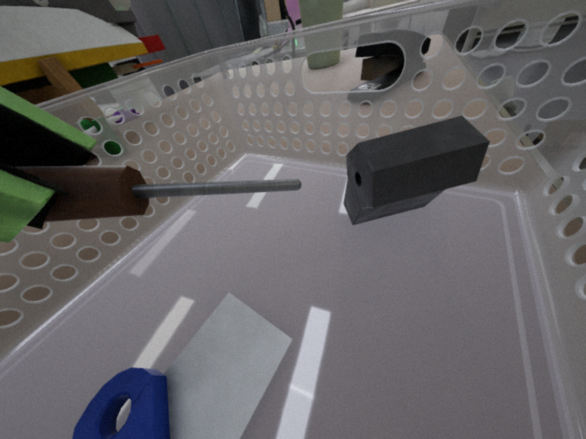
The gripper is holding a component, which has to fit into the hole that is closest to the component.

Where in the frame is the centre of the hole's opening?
[358, 179]

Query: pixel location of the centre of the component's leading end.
[301, 184]

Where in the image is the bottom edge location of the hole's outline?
[359, 186]

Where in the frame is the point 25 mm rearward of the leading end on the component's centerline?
[242, 187]

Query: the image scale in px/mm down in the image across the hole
2.5

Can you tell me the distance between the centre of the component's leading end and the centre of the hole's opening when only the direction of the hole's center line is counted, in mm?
22.6

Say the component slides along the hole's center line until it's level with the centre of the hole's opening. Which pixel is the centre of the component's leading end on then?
[351, 171]

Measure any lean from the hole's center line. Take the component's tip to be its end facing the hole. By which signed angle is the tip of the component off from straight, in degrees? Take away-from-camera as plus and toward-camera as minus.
+13°

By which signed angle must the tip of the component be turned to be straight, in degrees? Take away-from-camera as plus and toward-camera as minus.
-13°

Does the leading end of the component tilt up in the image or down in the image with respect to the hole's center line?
Down

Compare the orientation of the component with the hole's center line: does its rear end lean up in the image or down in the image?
Up

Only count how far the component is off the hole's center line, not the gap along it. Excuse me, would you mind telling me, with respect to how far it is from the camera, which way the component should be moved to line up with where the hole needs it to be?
Nearer the camera

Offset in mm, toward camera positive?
-5.9 mm
